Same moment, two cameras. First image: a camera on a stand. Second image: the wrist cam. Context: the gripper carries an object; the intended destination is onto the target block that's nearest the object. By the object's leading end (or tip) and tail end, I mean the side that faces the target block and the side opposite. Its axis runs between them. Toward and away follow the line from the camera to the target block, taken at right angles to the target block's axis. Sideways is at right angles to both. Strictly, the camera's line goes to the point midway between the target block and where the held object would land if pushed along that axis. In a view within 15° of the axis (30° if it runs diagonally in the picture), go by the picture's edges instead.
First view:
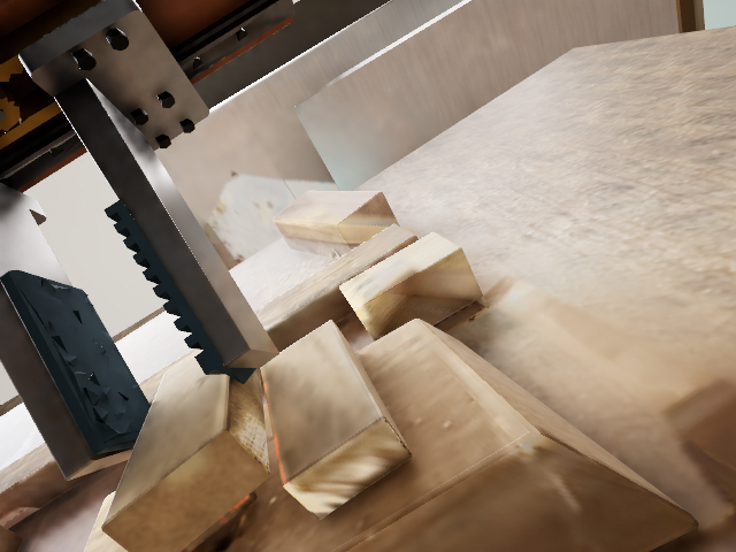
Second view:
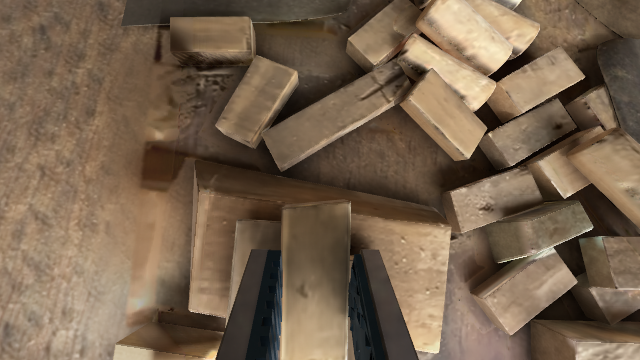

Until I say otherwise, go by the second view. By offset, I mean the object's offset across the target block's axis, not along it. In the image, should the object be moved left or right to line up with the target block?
Left

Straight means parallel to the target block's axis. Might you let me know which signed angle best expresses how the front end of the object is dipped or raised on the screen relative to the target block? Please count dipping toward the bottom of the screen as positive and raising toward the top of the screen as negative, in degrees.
-9°

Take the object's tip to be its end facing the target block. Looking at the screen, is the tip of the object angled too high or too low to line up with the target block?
Too high

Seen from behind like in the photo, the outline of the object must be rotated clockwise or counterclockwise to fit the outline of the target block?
clockwise

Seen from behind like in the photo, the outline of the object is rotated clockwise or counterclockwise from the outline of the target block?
counterclockwise

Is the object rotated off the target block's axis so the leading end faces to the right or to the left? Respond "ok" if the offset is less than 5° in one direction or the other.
ok

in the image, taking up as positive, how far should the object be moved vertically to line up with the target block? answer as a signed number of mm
-3.6 mm

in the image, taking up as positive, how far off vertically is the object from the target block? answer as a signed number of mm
+3.6 mm
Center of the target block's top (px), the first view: (310, 386)
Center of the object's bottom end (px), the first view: (222, 435)
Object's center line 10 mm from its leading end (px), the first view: (193, 404)
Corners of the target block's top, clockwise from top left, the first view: (258, 365), (331, 316), (386, 417), (279, 490)
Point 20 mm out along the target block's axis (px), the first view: (263, 329)
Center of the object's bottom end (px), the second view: (314, 269)
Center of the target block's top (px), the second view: (261, 276)
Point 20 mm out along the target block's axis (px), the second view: (246, 291)
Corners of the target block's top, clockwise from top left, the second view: (235, 218), (296, 221), (288, 339), (222, 336)
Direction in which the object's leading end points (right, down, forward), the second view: [-0.04, 0.02, 1.00]
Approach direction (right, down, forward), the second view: [-0.02, 0.17, 0.98]
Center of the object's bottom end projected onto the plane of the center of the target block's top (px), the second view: (314, 266)
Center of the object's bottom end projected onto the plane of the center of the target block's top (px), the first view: (238, 449)

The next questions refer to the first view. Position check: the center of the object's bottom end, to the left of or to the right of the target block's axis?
Left
